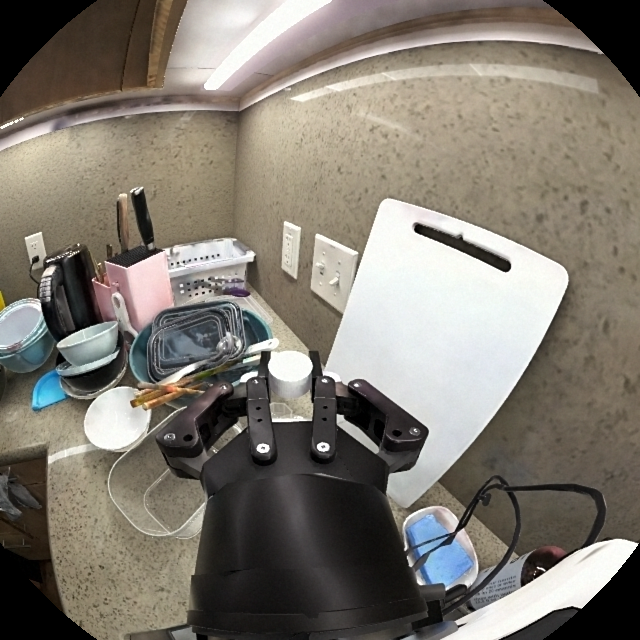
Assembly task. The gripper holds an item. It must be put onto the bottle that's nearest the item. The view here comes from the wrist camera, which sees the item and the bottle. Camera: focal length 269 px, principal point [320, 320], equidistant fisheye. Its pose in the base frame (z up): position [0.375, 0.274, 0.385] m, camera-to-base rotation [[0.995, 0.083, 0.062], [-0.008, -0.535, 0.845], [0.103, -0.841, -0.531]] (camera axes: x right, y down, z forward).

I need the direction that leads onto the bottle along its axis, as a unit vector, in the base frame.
[0.00, 0.00, -1.00]
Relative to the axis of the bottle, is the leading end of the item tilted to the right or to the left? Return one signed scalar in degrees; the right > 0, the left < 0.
2
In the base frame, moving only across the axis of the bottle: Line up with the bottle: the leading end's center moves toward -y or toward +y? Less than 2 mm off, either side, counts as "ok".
-y
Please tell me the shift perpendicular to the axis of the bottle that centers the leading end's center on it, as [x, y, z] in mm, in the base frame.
[-9.0, -3.0, 0.0]
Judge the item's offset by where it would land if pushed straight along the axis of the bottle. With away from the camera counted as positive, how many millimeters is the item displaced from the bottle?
2.3 mm
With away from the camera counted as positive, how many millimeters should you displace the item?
-2.3 mm
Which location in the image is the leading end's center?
[290, 382]
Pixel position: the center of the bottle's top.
[277, 413]
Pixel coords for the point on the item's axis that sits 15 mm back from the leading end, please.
[290, 367]
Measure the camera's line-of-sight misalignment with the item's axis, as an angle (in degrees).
43°
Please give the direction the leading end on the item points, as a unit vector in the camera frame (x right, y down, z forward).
[-0.07, 0.83, 0.56]
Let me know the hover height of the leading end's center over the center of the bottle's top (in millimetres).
34.6 mm
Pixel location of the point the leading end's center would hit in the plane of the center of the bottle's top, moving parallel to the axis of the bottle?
[289, 411]
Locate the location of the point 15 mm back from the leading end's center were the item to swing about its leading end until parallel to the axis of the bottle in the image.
[291, 366]
